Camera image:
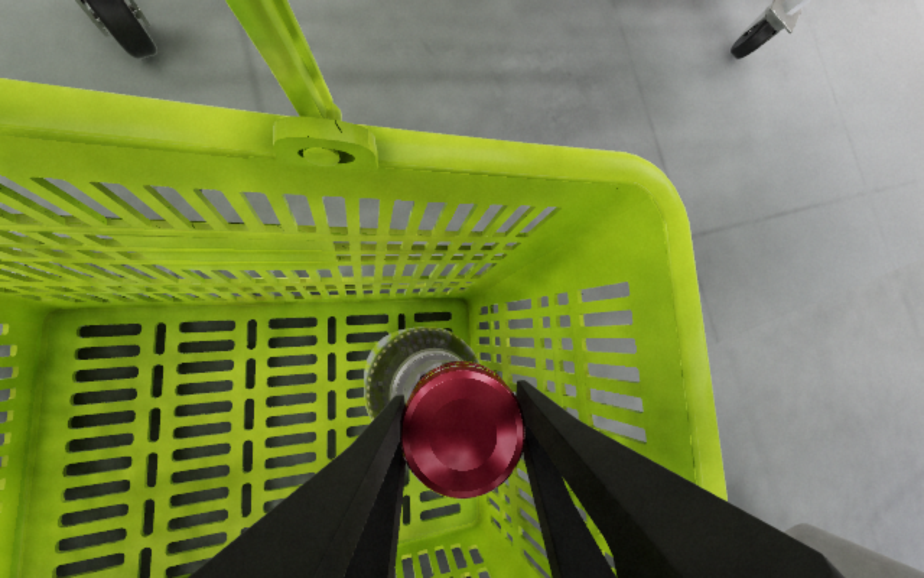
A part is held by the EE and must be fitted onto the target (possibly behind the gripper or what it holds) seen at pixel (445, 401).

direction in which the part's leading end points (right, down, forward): [-0.04, 0.12, 0.99]
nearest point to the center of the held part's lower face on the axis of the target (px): (461, 414)
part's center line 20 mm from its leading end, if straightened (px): (480, 432)
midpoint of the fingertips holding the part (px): (461, 401)

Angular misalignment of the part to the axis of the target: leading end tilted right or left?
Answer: right
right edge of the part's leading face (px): (515, 415)

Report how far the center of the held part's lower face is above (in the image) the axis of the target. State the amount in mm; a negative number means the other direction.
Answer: 0
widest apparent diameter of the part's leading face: 114 px
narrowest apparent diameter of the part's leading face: 108 px
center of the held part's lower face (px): (461, 416)
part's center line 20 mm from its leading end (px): (463, 434)
